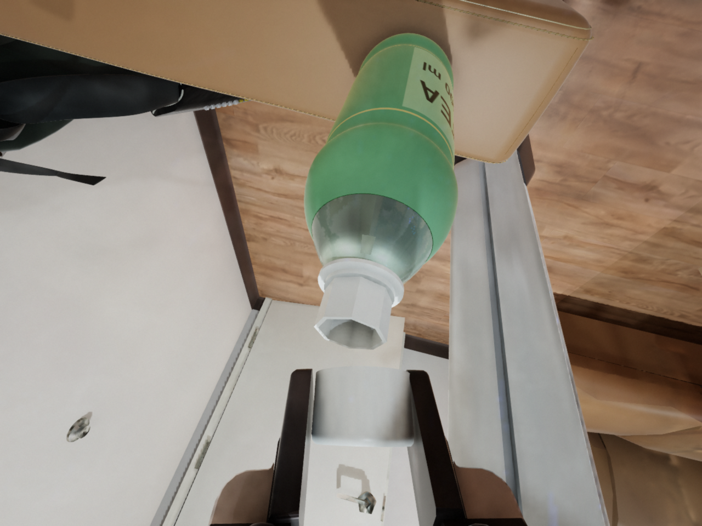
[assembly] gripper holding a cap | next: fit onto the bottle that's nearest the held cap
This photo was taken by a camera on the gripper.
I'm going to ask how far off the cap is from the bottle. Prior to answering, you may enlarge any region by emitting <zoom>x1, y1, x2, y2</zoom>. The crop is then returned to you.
<zoom>250, 290, 430, 470</zoom>
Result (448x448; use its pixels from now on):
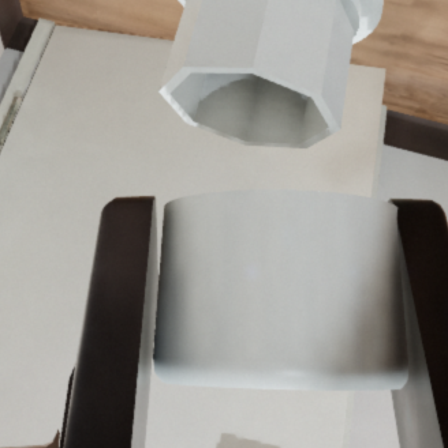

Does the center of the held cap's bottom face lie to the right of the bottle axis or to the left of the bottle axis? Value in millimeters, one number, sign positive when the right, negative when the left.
+6.8

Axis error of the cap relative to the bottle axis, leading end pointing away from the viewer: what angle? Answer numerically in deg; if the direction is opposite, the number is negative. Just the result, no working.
-8

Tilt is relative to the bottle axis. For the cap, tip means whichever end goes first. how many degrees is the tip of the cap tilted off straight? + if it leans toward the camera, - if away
+8°

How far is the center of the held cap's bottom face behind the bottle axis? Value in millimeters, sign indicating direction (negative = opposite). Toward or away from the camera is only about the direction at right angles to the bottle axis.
+3.7

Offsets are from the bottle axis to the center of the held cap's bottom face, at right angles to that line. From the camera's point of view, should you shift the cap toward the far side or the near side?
The near side

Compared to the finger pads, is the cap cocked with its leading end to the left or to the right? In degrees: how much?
Right, 1°

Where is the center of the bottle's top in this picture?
(248, 111)

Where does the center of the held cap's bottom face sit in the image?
(281, 211)

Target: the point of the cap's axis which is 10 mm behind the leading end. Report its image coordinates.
(281, 298)

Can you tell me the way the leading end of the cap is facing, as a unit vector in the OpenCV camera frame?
[0.02, -0.87, 0.49]

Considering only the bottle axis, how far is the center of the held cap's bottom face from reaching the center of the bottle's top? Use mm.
10.8 mm

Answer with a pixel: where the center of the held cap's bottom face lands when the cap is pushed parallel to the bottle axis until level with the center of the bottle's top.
(296, 133)

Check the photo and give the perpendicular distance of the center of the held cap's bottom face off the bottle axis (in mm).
7.8 mm
